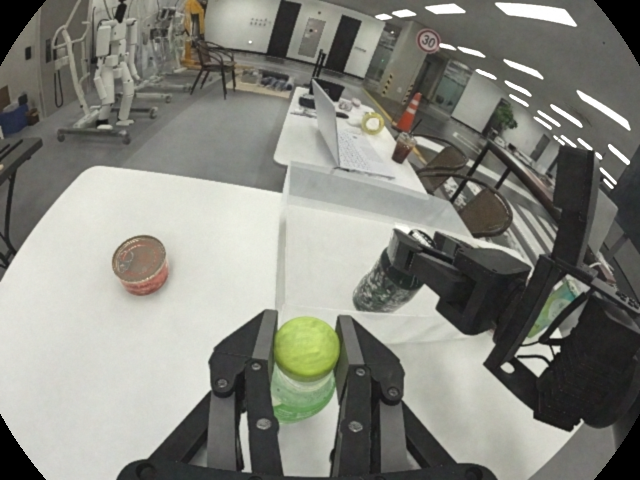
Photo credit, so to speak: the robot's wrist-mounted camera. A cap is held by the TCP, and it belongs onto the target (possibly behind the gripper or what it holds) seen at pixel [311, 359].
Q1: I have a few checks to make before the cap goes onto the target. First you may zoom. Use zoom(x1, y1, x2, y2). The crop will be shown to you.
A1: zoom(210, 270, 350, 410)
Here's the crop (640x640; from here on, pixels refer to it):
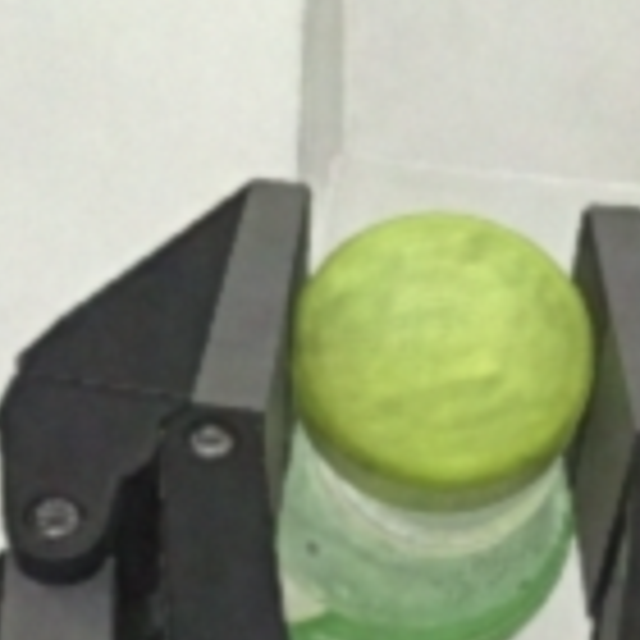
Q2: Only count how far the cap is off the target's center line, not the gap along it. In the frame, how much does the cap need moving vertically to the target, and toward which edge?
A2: 1.0 mm, toward the top edge
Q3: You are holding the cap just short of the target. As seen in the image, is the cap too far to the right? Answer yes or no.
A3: No
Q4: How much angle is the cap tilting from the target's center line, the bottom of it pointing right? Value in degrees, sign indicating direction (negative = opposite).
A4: +10
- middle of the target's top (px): [464, 410]
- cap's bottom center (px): [437, 377]
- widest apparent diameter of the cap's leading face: 292 px
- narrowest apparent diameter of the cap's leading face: 264 px
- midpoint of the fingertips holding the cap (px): [438, 293]
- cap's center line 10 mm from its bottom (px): [443, 343]
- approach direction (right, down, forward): [-0.28, 0.68, 0.68]
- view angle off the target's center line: 22°
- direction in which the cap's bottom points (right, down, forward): [-0.10, 0.71, 0.70]
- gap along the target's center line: 1.38 cm
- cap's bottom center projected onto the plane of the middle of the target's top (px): [409, 412]
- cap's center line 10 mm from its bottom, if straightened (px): [461, 346]
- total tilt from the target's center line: 10°
